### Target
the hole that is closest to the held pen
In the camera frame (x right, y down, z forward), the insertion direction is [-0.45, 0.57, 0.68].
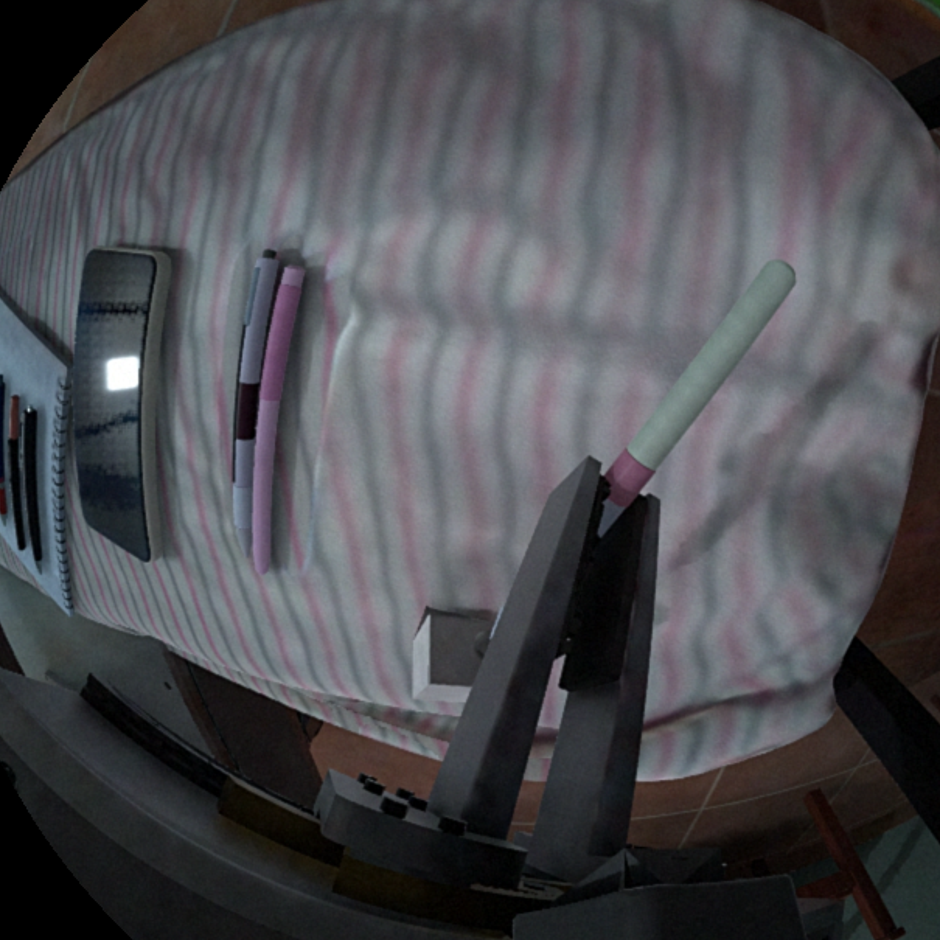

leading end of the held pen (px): [494, 639]
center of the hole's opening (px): [489, 646]
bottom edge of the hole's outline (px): [488, 662]
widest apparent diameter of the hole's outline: 33 px
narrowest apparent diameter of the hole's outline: 30 px
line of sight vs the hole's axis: 23.8°
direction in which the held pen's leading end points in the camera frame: [-0.55, 0.75, 0.35]
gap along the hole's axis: 13.2 mm
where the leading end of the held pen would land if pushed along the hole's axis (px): [482, 649]

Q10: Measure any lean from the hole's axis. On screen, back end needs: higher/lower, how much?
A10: Lower, 20.4°

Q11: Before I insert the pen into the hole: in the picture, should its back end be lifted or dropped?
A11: Dropped

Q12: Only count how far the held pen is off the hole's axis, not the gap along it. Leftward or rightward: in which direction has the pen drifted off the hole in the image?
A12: Leftward

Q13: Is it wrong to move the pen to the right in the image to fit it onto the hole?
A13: No

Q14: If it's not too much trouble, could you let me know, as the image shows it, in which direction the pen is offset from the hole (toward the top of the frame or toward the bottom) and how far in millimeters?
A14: Toward the bottom of the frame, 1.7 mm

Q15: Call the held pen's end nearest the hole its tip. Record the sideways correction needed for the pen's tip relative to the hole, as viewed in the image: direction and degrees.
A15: Right, 8.7°

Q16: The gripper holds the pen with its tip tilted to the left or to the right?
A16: The tip is tilted to the left.
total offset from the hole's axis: 3.1 mm
